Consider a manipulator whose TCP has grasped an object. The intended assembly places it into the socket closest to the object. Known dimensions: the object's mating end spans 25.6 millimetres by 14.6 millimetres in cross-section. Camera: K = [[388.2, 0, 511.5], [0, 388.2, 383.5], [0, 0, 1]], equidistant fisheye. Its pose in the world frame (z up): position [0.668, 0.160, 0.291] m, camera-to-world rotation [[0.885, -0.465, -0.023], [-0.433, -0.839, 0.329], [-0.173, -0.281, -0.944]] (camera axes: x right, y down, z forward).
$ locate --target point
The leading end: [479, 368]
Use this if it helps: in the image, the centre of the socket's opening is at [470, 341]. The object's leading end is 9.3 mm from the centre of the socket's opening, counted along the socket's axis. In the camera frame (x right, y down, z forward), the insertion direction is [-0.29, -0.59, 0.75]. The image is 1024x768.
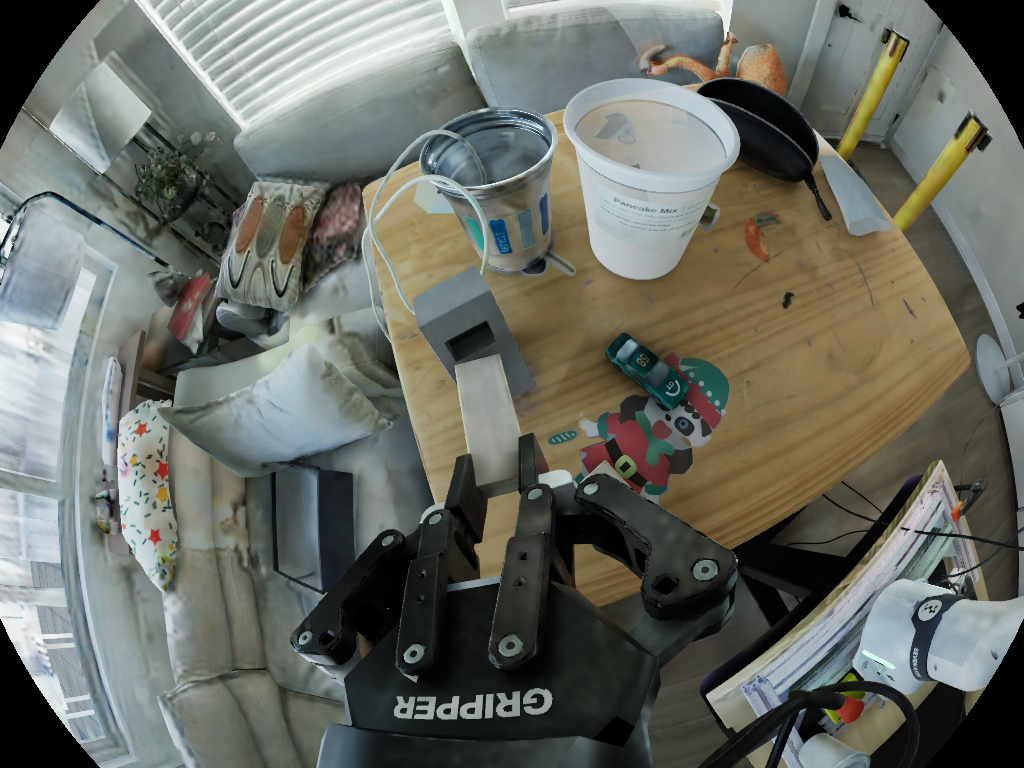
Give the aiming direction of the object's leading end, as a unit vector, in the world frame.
[0.14, 0.91, -0.39]

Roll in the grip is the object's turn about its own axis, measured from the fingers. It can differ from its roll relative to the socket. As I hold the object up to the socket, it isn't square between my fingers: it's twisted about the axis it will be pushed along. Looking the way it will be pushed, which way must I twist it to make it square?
Counterclockwise

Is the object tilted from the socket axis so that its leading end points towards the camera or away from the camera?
Towards

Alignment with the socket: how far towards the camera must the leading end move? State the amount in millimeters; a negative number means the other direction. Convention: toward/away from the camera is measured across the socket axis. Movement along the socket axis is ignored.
+12.5

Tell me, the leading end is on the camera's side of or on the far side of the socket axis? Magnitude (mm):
12.5 mm to the far side

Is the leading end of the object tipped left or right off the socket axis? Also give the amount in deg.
7.1° right

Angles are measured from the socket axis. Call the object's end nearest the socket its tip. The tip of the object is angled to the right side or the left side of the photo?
It is angled to the right side.

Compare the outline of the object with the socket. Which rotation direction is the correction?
Counterclockwise

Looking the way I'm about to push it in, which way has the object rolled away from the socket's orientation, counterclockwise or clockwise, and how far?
Clockwise, 10.9°.

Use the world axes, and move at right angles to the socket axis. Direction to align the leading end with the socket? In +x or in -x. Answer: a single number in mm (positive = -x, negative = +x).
-2.6

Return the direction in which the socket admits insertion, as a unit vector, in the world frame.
[0.00, 0.87, -0.49]

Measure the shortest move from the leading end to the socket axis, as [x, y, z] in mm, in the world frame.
[2.6, 6.0, 10.7]
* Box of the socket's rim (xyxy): [443, 320, 497, 362]
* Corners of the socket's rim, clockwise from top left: [443, 342], [486, 320], [497, 340], [456, 362]
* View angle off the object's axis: 44.7°
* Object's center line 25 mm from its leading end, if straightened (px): [490, 395]
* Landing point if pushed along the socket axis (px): [475, 359]
